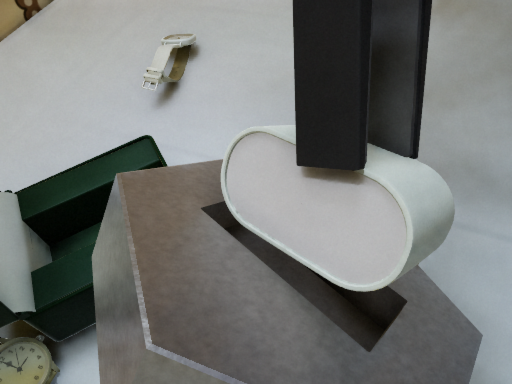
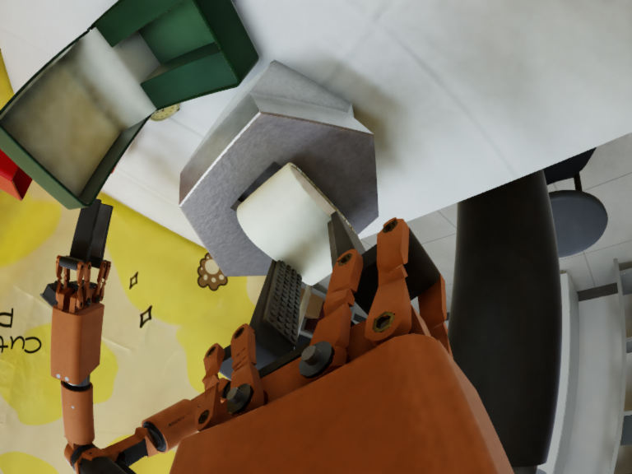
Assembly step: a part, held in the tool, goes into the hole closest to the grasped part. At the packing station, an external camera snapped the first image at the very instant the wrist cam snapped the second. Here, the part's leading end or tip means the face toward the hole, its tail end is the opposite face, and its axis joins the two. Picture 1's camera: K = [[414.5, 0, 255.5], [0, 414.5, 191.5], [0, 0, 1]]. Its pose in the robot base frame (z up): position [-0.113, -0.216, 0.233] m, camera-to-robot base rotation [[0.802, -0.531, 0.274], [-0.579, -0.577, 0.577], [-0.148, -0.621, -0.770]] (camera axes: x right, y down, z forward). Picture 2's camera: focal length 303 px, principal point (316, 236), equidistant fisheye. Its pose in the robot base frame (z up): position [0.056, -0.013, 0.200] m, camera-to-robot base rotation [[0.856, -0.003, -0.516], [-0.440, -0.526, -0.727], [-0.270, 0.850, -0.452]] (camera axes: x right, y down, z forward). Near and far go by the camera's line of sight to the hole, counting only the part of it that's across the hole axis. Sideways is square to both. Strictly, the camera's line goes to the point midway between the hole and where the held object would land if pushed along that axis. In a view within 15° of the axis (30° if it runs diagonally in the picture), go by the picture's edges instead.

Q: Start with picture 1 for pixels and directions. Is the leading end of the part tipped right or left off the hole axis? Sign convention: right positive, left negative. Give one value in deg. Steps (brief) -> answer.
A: Leading end at (317, 241)
20 mm back along its center line: (332, 194)
If it were straight, that would be at (342, 199)
The difference has a component of 10.4 px left
At about 2.77 px/mm, that's 10.4 / 2.77 = 3.8 mm
Its tail end leans asin(3.8 / 20) = 11° that way, so its leading end points right
Answer: +11

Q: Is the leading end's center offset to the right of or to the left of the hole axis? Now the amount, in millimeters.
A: Right, 1.3 mm

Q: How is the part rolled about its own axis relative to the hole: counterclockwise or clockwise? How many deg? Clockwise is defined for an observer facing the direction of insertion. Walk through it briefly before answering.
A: Across its leading end, its midline runs from (266, 212) to (378, 276)
Matched to the hole, that would run from (263, 213) to (380, 274)
So it's rolled about 5° clockwise
Answer: Clockwise, 5°

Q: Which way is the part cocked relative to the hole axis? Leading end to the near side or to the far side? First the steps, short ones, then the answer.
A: Leading end at (317, 241)
20 mm back along its center line: (332, 194)
If it were straight, that would be at (342, 199)
The difference has a component of 0.7 px to the far side
At about 0.96 px/mm, that's 0.7 / 0.96 = 0.7 mm
Its tail end leans asin(0.7 / 20) = 2° that way, so its leading end points to the near side
Answer: Near side

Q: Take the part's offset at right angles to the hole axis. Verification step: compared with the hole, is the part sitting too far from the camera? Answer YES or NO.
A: YES
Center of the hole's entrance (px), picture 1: (305, 255)
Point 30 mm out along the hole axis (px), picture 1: (342, 190)
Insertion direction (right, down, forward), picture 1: [-0.39, 0.82, 0.42]
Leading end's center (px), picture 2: (298, 211)
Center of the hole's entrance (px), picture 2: (291, 211)
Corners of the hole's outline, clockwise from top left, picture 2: (274, 160), (344, 215), (305, 250), (229, 207)
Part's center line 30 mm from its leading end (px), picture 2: (306, 237)
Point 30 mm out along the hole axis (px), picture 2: (304, 240)
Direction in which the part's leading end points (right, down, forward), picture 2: [-0.20, -0.58, 0.79]
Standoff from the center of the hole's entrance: 5.3 mm
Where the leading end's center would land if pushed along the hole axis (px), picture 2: (296, 207)
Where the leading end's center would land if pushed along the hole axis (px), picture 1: (311, 251)
